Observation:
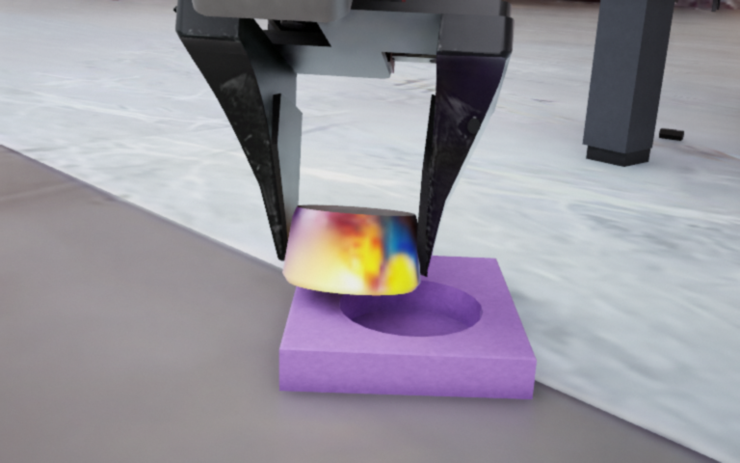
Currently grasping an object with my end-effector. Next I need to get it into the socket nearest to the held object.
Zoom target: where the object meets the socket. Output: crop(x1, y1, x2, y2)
crop(200, 23, 640, 463)
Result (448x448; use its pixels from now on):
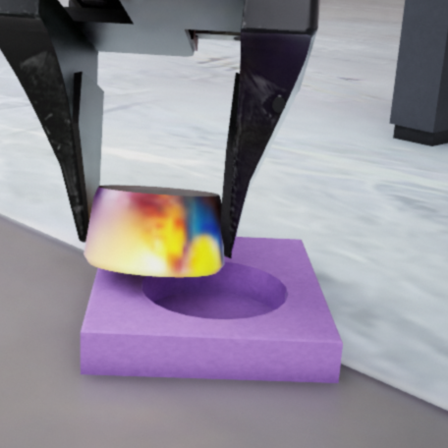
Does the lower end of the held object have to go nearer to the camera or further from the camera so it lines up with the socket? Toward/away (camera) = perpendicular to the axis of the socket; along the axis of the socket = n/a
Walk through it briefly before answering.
Leading end at (153, 265), socket at (214, 287)
Gap along the axis ≈ 7.4 mm
Pushed straight in, it lands at (153, 282)
Its miss has a component of 2.0 px further from the camera
Scale that way ≈ 0.99 px/mm
Offset = 2.0 / 0.99 = 2.0 mm
Answer: nearer
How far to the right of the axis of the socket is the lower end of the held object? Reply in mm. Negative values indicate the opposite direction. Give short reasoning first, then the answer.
Leading end at (153, 265), socket at (214, 287)
Gap along the axis ≈ 7.4 mm
Pushed straight in, it lands at (153, 282)
Its miss has a component of 61.5 px to the left
Scale that way ≈ 2.5 px/mm
Offset = 61.5 / 2.5 = 24.6 mm
Answer: -24.6
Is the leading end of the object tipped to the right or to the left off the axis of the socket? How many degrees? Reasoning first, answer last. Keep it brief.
Leading end at (153, 265)
30 mm back along its center line: (159, 190)
If it were straight, that would be at (156, 193)
The difference has a component of 2.0 px to the right
At about 2.56 px/mm, that's 2.0 / 2.56 = 0.8 mm
Its rear end leans asin(0.8 / 30) = 2° that way, so its leading end points to the left
Answer: left, 2°
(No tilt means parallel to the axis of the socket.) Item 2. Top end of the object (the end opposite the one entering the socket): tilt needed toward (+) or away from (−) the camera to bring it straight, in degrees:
13°
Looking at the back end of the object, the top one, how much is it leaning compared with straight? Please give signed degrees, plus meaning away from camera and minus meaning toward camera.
+13°
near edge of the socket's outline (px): (215, 319)
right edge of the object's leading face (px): (221, 270)
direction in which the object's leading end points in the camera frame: [-0.07, 0.99, 0.09]
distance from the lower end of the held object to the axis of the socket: 24.6 mm
